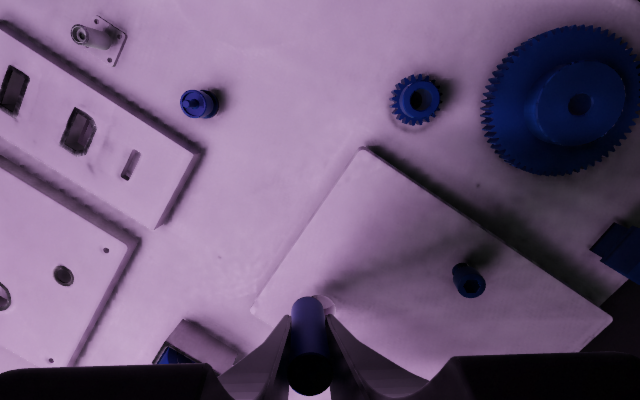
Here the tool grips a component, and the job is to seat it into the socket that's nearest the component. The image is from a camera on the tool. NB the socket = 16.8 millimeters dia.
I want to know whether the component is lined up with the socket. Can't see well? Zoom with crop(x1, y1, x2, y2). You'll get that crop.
crop(180, 160, 420, 400)
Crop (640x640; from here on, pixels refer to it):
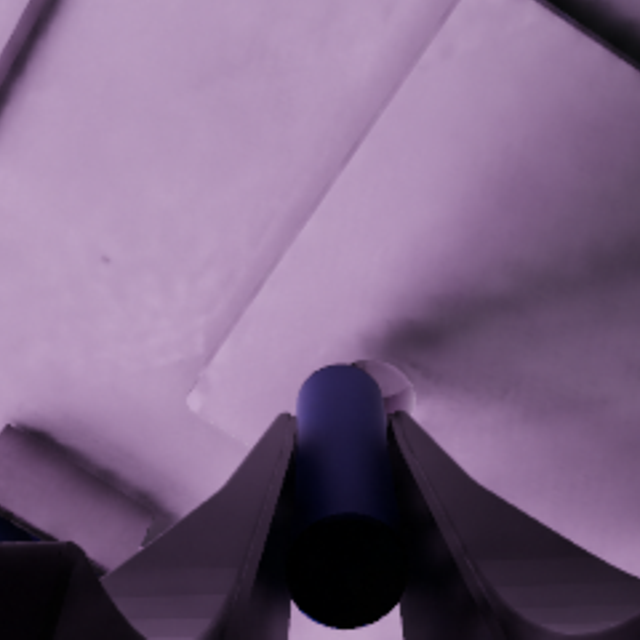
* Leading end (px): (339, 404)
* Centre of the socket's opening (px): (371, 398)
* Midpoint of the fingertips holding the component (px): (337, 431)
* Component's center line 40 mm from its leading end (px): (345, 532)
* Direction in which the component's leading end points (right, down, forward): [-0.06, -0.10, 0.99]
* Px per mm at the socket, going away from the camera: 4.4
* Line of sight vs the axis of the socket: 33°
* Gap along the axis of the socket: 15.2 mm
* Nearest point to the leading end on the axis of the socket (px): (363, 446)
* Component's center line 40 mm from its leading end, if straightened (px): (303, 574)
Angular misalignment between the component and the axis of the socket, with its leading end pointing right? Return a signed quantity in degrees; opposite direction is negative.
-7
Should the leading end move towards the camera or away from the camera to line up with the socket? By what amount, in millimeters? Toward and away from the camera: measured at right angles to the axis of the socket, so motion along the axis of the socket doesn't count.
Away, 7.6 mm
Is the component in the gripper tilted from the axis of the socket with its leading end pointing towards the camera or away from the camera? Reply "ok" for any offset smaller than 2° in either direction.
Away
